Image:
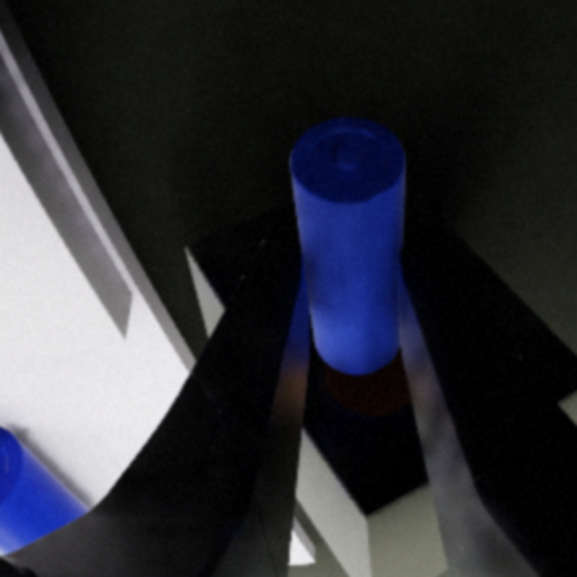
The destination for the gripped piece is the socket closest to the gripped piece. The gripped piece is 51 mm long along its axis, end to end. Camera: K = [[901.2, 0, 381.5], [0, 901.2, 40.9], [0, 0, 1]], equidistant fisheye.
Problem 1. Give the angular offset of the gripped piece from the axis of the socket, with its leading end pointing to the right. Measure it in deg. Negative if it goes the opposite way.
-1
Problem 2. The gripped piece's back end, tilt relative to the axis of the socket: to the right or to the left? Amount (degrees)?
1° right
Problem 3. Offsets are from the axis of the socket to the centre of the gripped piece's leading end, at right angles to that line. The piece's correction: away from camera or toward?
Toward the camera.
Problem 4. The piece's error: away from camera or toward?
Away from the camera.
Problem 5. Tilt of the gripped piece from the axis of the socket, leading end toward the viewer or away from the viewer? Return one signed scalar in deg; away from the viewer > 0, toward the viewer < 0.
9
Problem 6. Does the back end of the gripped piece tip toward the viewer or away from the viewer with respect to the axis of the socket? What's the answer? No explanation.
toward
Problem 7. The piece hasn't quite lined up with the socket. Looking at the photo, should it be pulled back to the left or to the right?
It should be pulled back to the right.
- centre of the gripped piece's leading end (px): [357, 340]
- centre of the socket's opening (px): [375, 374]
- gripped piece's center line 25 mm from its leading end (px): [354, 264]
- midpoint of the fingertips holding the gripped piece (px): [340, 237]
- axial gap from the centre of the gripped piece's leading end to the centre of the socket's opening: 2 mm
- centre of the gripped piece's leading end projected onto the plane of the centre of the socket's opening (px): [357, 347]
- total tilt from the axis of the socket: 9°
